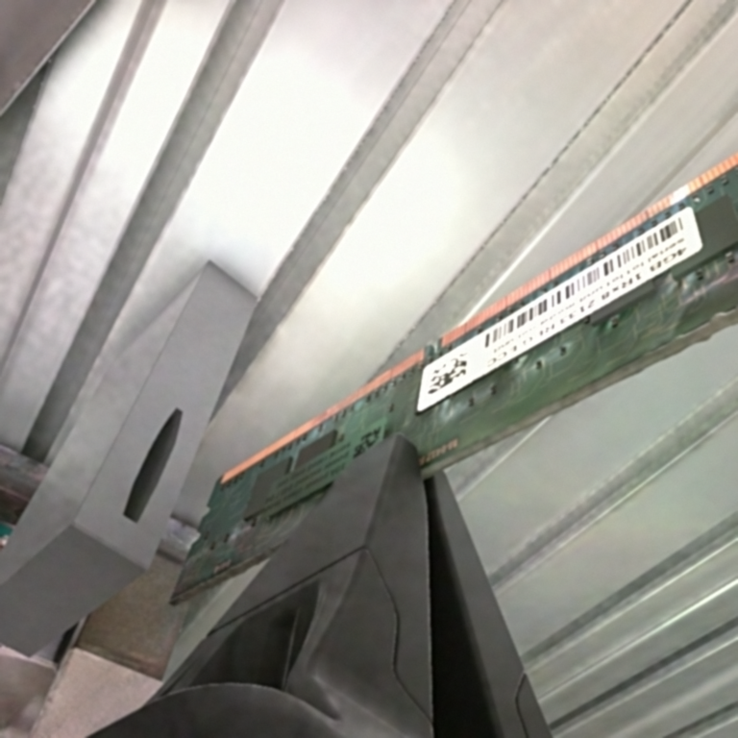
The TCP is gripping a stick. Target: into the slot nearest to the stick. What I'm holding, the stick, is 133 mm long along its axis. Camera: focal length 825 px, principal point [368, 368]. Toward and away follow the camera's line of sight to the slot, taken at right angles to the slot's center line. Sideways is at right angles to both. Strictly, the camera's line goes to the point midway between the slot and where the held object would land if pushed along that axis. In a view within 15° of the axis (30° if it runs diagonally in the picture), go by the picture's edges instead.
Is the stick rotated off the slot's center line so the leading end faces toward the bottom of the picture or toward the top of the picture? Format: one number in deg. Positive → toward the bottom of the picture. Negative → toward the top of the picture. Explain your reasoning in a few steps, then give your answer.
Leading end at [196, 538]
50 mm back along its center line: [377, 435]
If it were straight, that would be at [365, 415]
The difference has a component of 23.1 px toward the bottom of the picture
At about 6.01 px/mm, that's 23.1 / 6.01 = 3.8 mm
Its rear end leans asin(3.8 / 50) = 4° that way, so its leading end points toward the top of the picture
=> -4
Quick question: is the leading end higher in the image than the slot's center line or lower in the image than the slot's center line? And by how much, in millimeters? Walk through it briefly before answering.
Leading end at [196, 538], slot at [156, 460]
Gap along the axis ≈ 3.5 mm
Pushed straight in, it lands at [186, 545]
Its miss has a component of 85.8 px toward the bottom of the picture
Scale that way ≈ 4.89 px/mm
Offset = 85.8 / 4.89 = 17.5 mm
=> 17.5 mm lower
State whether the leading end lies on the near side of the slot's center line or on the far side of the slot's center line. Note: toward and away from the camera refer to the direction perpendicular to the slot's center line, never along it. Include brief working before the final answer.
Leading end at [196, 538], slot at [156, 460]
Gap along the axis ≈ 3.5 mm
Pushed straight in, it lands at [186, 545]
Its miss has a component of 29.8 px to the near side
Scale that way ≈ 3.78 px/mm
Offset = 29.8 / 3.78 = 7.9 mm
=> Near side
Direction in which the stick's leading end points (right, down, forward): [-0.71, 0.45, 0.54]
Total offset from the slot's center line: 19.2 mm
